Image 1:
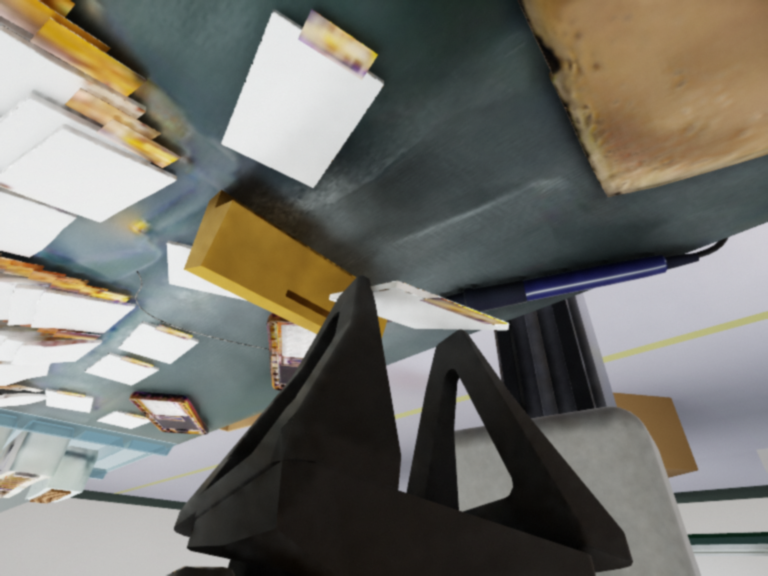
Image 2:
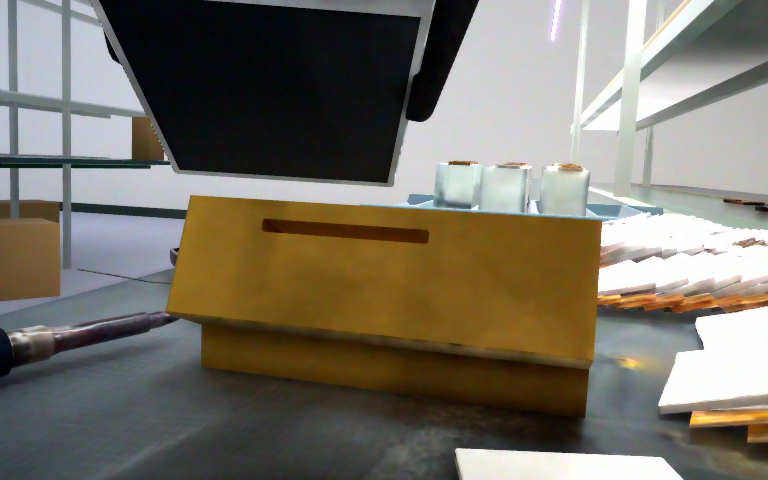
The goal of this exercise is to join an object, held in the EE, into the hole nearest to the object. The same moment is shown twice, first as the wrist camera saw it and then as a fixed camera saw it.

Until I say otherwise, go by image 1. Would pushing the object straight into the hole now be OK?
No. Swing the object's rear end 18 deg further from the camera, pivoting on its leading end. Roll it 6 deg clockwise, as seen from its rear end. Then slide it straight in.

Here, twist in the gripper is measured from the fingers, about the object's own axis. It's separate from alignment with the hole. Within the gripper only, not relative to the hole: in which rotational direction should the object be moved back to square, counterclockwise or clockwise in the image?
Clockwise

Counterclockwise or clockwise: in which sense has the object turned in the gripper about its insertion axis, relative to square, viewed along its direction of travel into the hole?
Counterclockwise
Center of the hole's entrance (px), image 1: (321, 311)
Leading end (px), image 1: (373, 312)
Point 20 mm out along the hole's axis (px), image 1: (348, 311)
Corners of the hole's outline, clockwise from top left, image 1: (287, 289), (353, 325), (351, 331), (285, 296)
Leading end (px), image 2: (285, 176)
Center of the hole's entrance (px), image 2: (342, 230)
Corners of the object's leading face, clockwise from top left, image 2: (176, 164), (393, 176), (393, 188), (175, 175)
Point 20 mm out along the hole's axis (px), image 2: (315, 204)
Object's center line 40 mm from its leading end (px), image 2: (266, 51)
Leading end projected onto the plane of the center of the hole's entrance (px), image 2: (341, 230)
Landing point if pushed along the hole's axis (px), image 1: (322, 312)
